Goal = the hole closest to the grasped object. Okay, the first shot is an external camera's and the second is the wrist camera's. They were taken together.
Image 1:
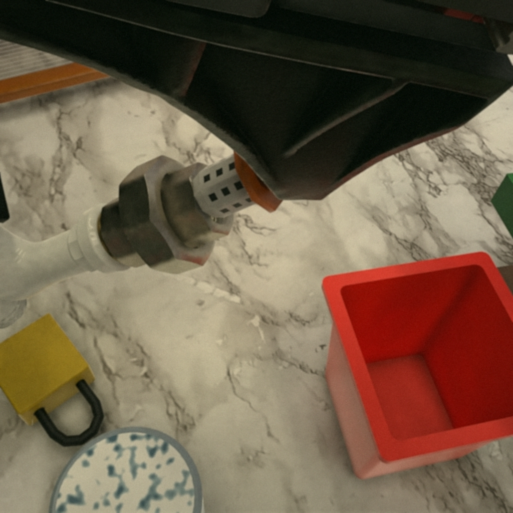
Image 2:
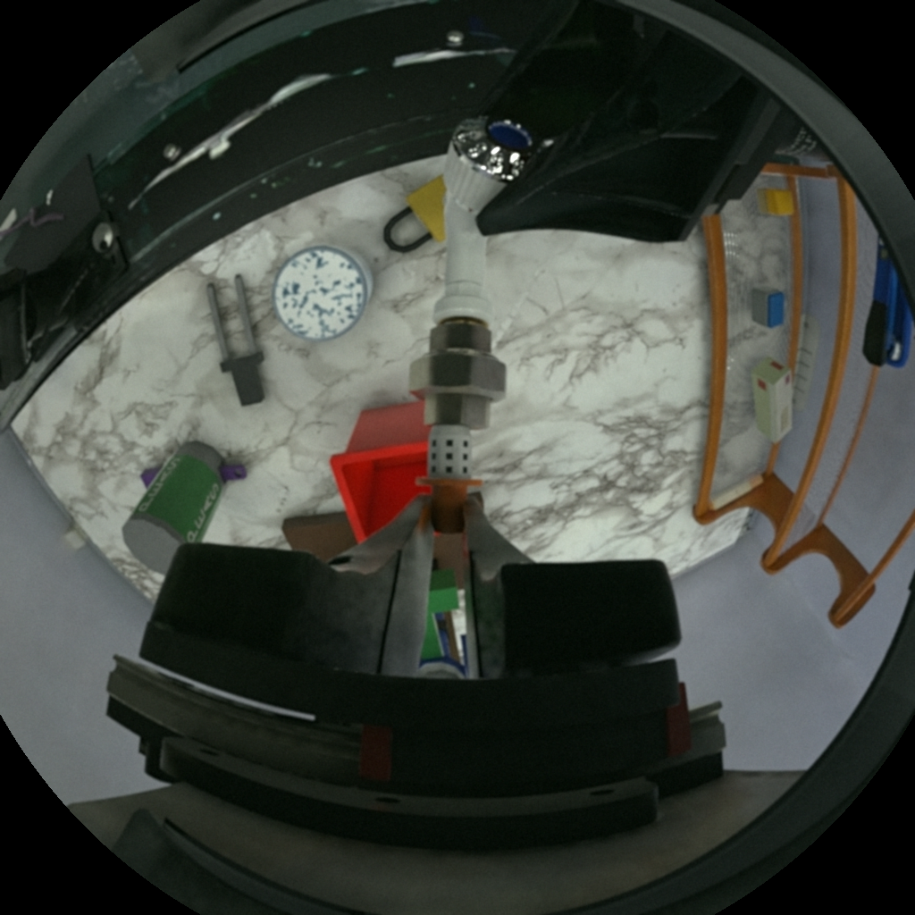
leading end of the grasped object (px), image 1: (205,196)
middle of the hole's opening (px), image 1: (215,198)
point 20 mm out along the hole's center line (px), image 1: (264,179)
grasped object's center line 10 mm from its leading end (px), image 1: (229,185)
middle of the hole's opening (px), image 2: (457,427)
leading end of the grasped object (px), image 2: (450,427)
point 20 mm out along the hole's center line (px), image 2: (455,475)
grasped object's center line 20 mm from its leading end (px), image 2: (449,477)
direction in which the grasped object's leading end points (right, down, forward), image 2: [0.02, -1.00, 0.05]
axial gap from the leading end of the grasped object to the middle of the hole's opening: 0.4 mm
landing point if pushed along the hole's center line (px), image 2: (450,426)
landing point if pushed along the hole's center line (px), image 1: (204,196)
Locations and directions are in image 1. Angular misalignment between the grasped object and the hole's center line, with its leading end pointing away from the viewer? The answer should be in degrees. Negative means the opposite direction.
2
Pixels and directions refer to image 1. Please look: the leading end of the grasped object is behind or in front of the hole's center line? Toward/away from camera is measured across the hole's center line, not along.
in front
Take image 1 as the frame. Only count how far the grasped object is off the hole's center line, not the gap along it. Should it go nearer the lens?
No
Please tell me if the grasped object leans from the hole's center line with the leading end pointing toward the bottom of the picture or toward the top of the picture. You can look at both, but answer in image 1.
down
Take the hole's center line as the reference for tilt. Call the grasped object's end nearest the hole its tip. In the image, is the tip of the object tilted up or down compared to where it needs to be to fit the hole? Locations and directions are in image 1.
down
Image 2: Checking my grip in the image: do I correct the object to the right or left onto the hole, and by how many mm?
Right, 2.6 mm
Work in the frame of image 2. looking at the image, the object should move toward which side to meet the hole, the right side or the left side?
the right side
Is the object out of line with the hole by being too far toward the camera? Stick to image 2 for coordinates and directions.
Yes
